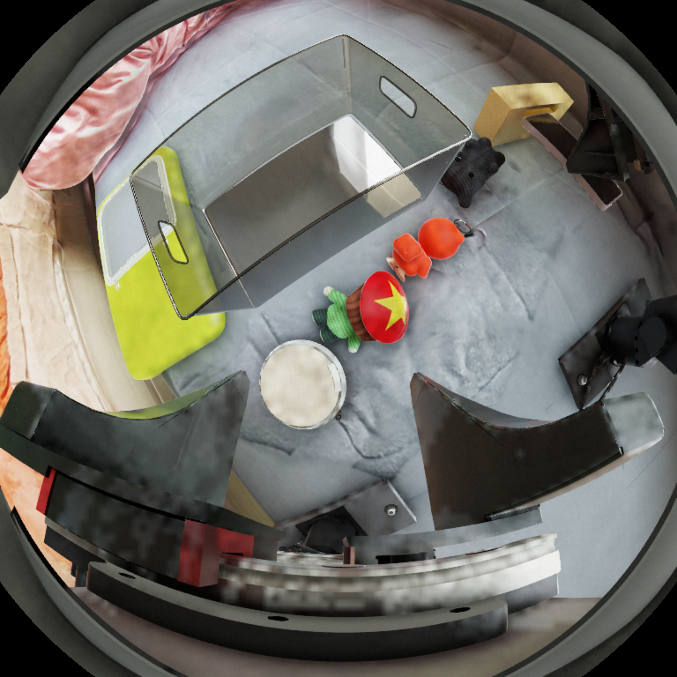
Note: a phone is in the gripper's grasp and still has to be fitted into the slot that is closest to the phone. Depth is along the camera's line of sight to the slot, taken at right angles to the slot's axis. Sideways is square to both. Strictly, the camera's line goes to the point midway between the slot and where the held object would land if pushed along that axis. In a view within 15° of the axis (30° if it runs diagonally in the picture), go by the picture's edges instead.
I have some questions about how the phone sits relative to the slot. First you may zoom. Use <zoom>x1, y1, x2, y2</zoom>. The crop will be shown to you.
<zoom>490, 70, 670, 250</zoom>
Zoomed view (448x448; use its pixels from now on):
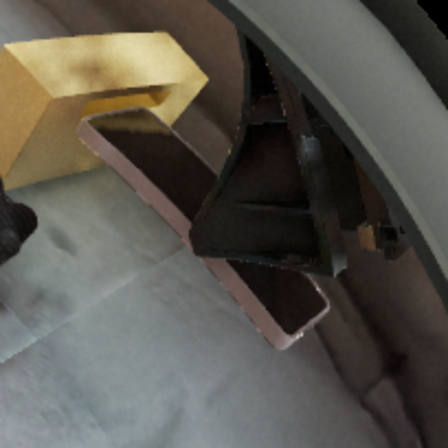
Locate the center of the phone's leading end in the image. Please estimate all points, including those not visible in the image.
(108,116)
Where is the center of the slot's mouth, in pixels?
(127,103)
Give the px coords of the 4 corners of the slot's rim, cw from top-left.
(88,101), (172,90), (160,106), (77,118)
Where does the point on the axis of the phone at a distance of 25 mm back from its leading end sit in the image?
(145,149)
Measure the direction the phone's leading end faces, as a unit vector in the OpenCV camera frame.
[-0.52, -0.84, 0.19]
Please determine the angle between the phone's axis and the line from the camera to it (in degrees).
70
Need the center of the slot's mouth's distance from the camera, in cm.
42.8 cm
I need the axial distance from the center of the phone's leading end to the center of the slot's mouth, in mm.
4
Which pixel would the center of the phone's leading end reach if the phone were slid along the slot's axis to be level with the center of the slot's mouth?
(103,110)
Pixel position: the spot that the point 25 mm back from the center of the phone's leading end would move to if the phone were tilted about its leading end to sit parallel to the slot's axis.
(139,154)
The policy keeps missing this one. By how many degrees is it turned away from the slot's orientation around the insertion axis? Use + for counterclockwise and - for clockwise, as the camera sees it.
-6°
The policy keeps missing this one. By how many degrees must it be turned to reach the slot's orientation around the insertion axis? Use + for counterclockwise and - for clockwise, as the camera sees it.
6°
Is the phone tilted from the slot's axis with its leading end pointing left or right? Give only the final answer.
left
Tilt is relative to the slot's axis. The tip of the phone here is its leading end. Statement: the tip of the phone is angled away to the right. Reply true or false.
false
